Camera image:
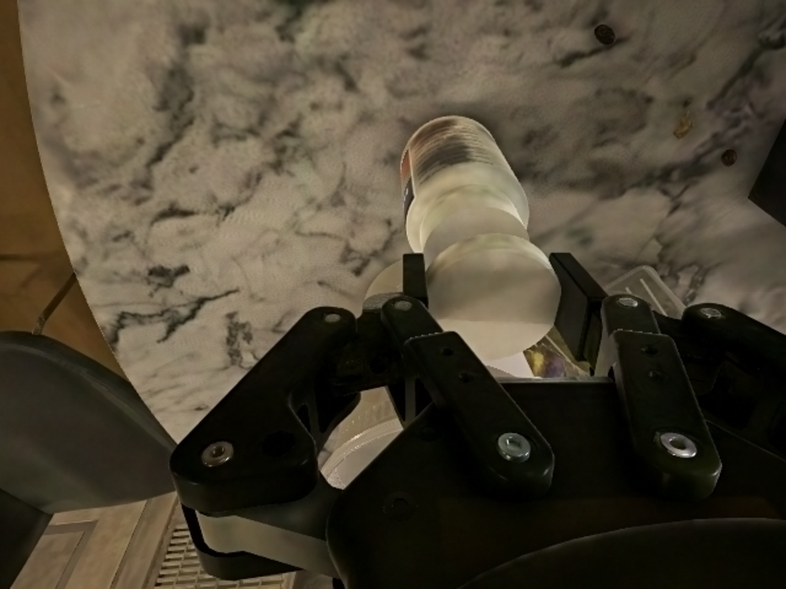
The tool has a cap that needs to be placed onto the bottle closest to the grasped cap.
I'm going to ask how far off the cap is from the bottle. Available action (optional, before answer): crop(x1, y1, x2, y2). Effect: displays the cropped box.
crop(380, 140, 600, 360)
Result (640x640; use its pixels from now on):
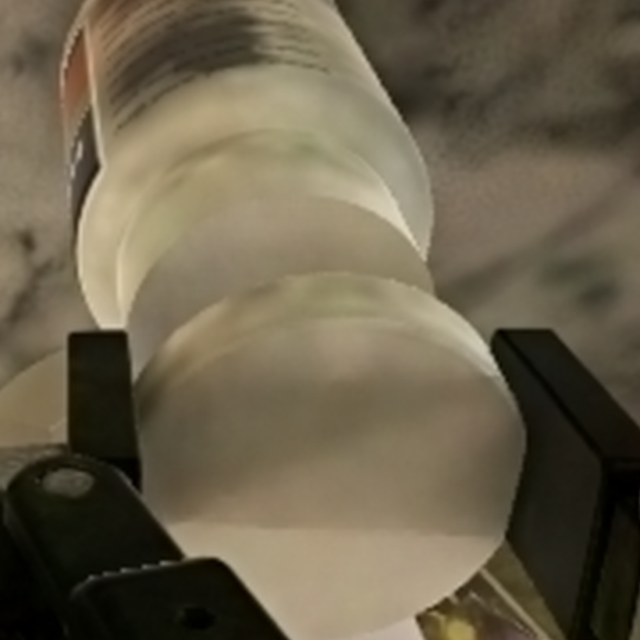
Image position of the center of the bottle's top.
[279, 336]
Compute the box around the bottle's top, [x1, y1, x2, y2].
[123, 193, 434, 461]
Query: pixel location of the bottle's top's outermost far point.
[313, 455]
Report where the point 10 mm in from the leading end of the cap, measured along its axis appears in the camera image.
[322, 493]
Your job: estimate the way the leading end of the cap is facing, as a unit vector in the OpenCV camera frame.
[-0.01, -0.58, 0.82]
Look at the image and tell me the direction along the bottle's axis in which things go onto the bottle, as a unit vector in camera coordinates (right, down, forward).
[-0.01, -0.60, 0.80]
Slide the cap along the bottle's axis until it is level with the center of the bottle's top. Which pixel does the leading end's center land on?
[283, 355]
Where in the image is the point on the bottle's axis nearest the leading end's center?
[304, 424]
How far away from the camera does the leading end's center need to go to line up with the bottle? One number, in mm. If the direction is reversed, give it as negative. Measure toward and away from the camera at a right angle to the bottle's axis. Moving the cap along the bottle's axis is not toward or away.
-3.0
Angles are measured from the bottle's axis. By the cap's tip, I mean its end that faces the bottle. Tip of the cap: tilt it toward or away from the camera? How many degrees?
Toward, 2°
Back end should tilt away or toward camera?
away
